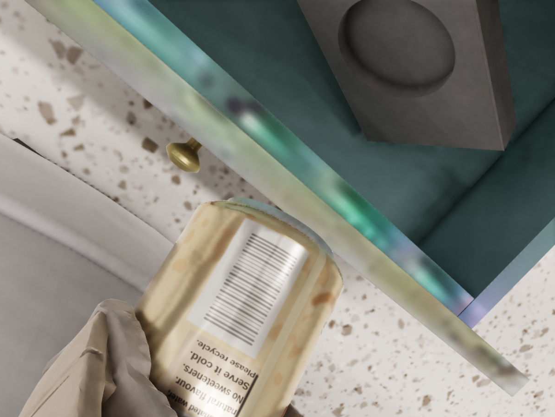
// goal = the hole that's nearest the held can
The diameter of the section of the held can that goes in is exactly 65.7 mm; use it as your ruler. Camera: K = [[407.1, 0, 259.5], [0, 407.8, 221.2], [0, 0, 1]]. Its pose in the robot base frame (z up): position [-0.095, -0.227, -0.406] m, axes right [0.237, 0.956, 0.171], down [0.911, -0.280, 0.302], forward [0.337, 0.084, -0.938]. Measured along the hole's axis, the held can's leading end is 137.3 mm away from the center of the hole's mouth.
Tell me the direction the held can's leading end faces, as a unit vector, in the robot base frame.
[-0.55, 0.71, -0.44]
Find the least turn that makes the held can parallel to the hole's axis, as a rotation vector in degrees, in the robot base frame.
[2, 0, -3]
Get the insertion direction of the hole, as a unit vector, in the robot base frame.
[-0.52, 0.75, -0.41]
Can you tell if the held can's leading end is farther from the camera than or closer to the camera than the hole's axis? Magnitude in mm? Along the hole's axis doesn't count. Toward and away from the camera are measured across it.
Closer, 33.1 mm
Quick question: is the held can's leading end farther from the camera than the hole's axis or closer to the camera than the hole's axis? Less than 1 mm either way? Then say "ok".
Closer
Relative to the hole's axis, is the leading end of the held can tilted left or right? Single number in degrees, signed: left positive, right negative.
3
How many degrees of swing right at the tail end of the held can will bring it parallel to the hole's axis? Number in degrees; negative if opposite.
-3
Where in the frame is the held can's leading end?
(279, 230)
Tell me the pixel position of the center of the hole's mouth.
(392, 52)
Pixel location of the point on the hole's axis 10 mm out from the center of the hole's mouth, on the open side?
(384, 64)
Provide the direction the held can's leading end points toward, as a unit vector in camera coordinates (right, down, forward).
[0.48, -0.83, 0.28]
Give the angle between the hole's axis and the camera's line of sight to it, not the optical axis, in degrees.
46°
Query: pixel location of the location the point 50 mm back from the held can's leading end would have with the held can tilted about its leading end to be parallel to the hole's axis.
(210, 339)
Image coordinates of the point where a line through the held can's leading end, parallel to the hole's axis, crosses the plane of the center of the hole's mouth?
(419, 8)
